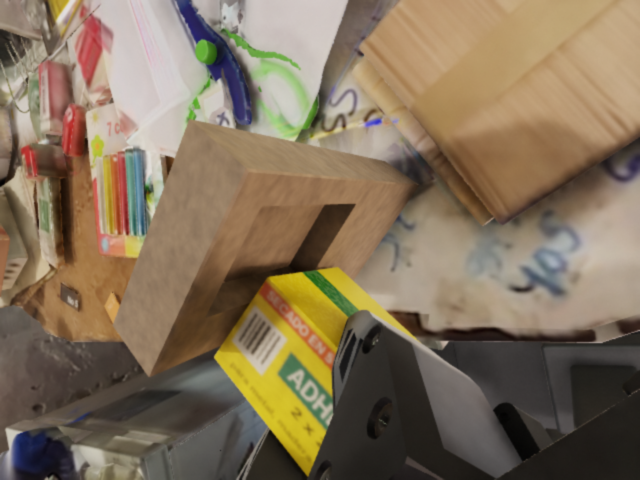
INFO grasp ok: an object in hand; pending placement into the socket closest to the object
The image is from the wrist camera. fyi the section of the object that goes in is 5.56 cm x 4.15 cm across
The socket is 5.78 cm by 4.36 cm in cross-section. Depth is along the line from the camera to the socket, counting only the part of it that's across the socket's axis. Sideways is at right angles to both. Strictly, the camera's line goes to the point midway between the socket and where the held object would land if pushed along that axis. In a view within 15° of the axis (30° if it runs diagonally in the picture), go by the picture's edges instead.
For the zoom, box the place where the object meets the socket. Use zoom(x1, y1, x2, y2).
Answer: zoom(170, 150, 500, 480)
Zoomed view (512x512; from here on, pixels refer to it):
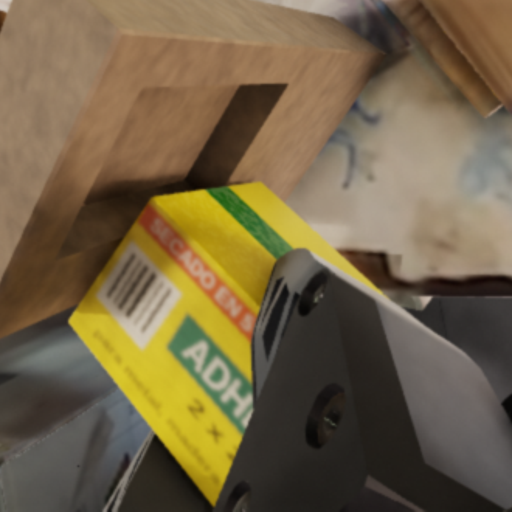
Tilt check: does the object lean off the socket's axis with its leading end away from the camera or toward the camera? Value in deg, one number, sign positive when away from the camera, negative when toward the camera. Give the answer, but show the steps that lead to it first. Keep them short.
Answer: If it were straight, the object would be seen about 71° from end-on
It's seen about 70° from end-on
Its rear end leans 71 - 70 = 1° toward the camera, so its leading end points away from the camera
Answer: 1
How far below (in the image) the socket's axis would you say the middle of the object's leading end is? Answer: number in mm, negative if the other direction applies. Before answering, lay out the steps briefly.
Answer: Leading end at (172, 241), socket at (185, 161)
Gap along the axis ≈ 1.0 mm
Pushed straight in, it lands at (170, 239)
Its miss has a component of 65.3 px down in the image
Scale that way ≈ 3.96 px/mm
Offset = 65.3 / 3.96 = 16.5 mm
Answer: 16.5
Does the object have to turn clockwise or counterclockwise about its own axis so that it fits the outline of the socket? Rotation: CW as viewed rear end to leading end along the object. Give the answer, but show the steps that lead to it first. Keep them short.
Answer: Across its leading end, its midline runs from (136, 295) to (211, 184)
Matched to the socket, that would run from (142, 292) to (206, 185)
So it's rolled about 7° clockwise
Answer: Counterclockwise
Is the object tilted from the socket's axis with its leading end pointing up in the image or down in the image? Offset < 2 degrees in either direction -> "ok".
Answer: ok
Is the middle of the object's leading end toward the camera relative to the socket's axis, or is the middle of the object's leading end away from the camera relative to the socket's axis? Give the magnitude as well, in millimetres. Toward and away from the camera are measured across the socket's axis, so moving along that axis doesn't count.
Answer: 30.2 mm away
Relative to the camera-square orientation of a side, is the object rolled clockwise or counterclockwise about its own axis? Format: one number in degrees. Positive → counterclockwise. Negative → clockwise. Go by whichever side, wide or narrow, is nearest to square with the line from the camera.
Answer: 30
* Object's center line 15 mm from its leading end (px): (209, 279)
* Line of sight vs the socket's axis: 66 degrees
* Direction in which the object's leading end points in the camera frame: [-0.70, -0.60, 0.38]
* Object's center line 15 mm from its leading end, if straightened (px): (209, 279)
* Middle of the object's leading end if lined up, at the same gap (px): (188, 164)
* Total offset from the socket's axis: 34.4 mm
